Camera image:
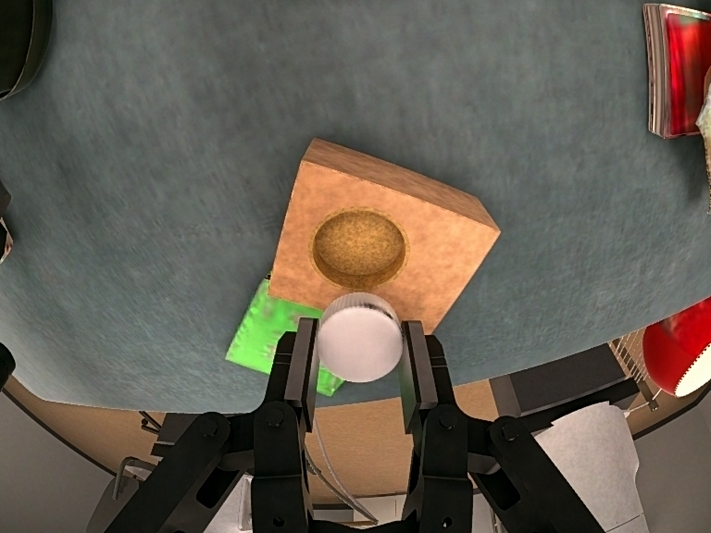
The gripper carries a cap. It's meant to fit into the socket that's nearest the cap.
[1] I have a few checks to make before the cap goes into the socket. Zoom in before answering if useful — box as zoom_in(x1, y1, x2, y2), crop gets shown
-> zoom_in(220, 180, 500, 460)
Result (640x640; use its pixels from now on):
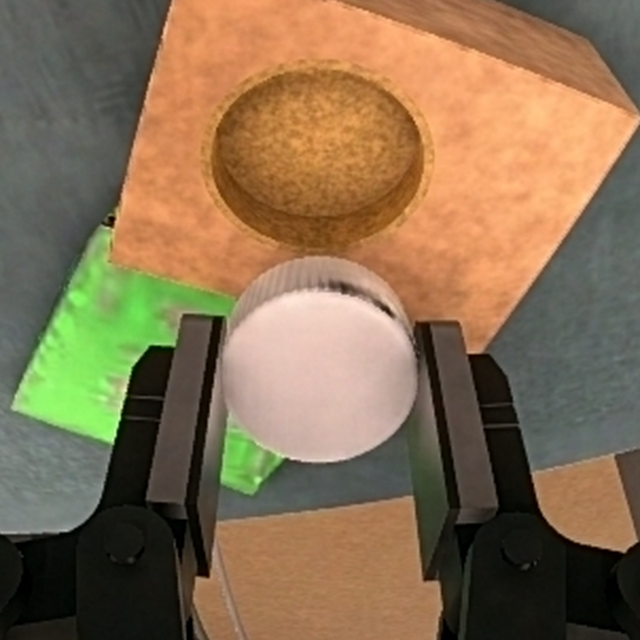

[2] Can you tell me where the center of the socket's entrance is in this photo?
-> x=317, y=165

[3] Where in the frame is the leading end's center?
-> x=318, y=338

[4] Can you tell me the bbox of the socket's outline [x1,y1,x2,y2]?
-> [210, 69, 424, 246]

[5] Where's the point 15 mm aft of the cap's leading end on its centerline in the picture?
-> x=320, y=380

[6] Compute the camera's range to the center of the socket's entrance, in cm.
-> 13.0 cm

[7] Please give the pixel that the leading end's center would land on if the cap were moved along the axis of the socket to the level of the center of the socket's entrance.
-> x=318, y=265

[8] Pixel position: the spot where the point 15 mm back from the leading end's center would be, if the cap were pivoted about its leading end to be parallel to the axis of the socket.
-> x=318, y=406

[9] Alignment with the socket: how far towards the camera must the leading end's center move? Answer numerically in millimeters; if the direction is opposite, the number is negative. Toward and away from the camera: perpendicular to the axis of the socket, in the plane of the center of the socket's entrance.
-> 23.5

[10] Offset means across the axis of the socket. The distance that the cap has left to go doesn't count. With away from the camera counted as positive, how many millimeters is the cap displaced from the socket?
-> 23.5 mm

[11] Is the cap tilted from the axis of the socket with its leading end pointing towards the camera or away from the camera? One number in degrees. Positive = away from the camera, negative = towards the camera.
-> 21.0

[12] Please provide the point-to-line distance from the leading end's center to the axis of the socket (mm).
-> 23.5 mm
